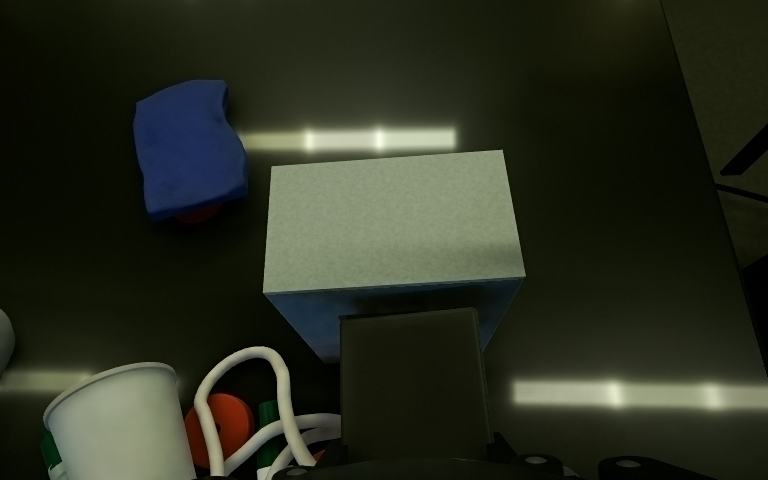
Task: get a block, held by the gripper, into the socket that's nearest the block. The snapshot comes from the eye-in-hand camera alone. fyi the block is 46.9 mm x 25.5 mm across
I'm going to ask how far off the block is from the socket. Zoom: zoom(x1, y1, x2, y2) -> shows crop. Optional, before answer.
zoom(340, 200, 620, 480)
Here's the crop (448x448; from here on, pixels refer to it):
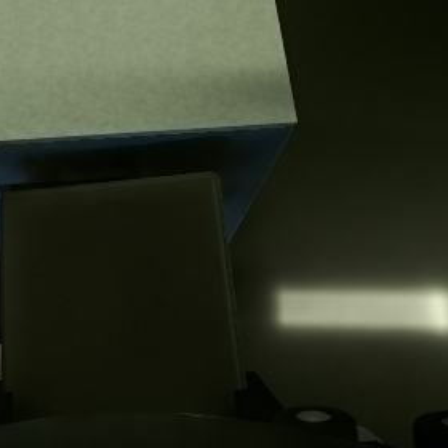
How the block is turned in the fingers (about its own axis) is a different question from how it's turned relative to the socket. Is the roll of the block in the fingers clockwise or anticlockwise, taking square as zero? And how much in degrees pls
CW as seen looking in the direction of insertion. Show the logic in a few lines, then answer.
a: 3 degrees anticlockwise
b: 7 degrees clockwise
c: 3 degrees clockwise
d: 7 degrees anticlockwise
Across its leading end, its midline runs from x=13, y=204 to x=219, y=184
Square in the fingers, that would run from x=10, y=201 to x=219, y=187
So it's rolled about 7° anticlockwise
Final answer: d
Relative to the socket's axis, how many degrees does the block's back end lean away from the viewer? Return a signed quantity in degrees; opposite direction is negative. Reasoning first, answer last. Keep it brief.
If it were straight, the block would be seen about 74° from end-on
It's seen about 76° from end-on
Its back end leans 76 - 74 = 2° away from the viewer, so its leading end points toward the viewer
Final answer: 2
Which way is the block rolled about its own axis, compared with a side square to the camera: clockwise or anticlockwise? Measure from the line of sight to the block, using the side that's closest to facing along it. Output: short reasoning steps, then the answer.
Across its leading end, its midline runs from x=13, y=204 to x=219, y=184
Square to the camera, that would run from x=10, y=201 to x=219, y=187
So it's rolled about 7° anticlockwise
Final answer: anticlockwise
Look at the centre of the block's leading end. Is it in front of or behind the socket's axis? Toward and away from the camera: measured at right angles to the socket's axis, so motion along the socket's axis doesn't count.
in front
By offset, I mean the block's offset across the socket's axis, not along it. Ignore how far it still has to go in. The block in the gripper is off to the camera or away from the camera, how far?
To the camera, 27.5 mm.
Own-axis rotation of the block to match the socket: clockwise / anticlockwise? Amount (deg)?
clockwise, 8 degrees
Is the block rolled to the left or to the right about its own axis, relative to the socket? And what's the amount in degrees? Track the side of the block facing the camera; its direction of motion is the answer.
left, 8 degrees
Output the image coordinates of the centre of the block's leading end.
x=114, y=194
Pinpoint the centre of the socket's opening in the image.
x=99, y=194
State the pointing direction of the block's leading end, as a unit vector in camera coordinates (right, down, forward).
[-0.05, -0.91, 0.40]
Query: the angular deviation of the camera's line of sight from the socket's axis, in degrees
74 degrees
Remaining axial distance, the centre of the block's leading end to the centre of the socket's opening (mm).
7.9 mm
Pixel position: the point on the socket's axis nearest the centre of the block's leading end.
x=100, y=224
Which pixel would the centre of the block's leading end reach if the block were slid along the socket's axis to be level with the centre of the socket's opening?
x=111, y=160
